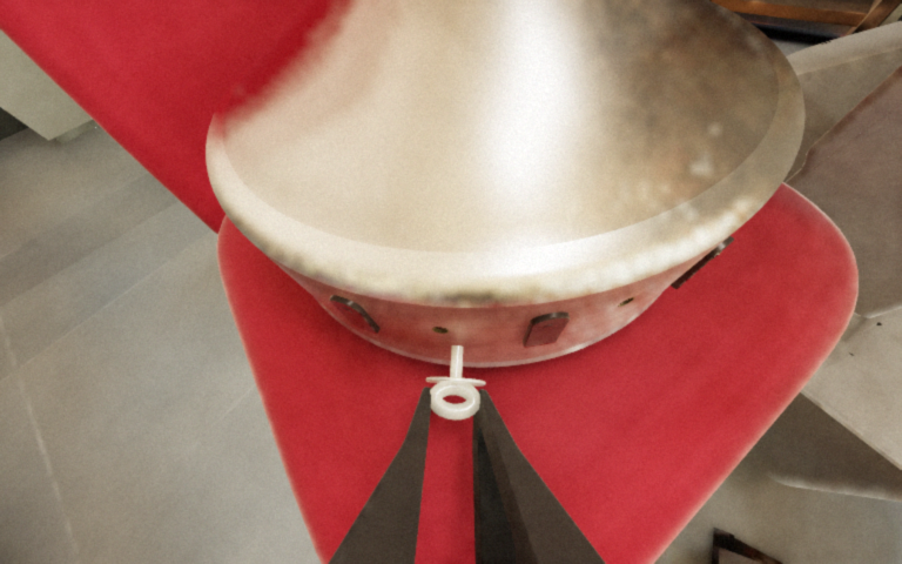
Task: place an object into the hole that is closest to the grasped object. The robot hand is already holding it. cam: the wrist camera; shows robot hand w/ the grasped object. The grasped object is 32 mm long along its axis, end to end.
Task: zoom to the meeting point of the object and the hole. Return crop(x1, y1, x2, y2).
crop(400, 300, 520, 420)
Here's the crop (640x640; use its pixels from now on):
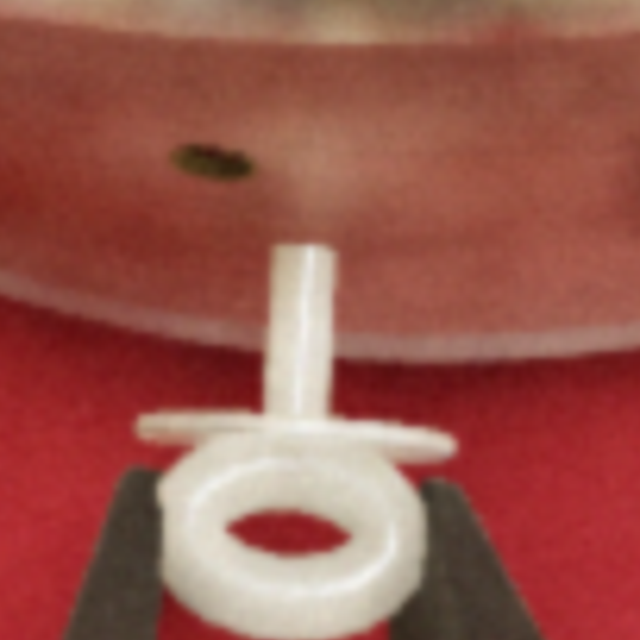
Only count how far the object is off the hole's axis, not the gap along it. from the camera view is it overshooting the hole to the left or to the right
to the right
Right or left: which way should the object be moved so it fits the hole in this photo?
left
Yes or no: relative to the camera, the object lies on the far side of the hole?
Yes
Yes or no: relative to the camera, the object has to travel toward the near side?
Yes
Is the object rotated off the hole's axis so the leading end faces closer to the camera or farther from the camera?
Closer
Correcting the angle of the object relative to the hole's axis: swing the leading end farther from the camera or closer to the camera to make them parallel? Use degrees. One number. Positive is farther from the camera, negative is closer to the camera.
+5.5
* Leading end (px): (304, 250)
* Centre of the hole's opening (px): (213, 166)
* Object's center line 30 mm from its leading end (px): (284, 620)
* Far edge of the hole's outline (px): (212, 178)
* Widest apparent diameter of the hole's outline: 73 px
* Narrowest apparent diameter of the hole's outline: 24 px
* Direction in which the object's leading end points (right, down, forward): [0.06, -0.91, 0.40]
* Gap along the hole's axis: 4 mm
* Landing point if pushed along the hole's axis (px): (309, 212)
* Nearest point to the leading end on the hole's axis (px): (207, 205)
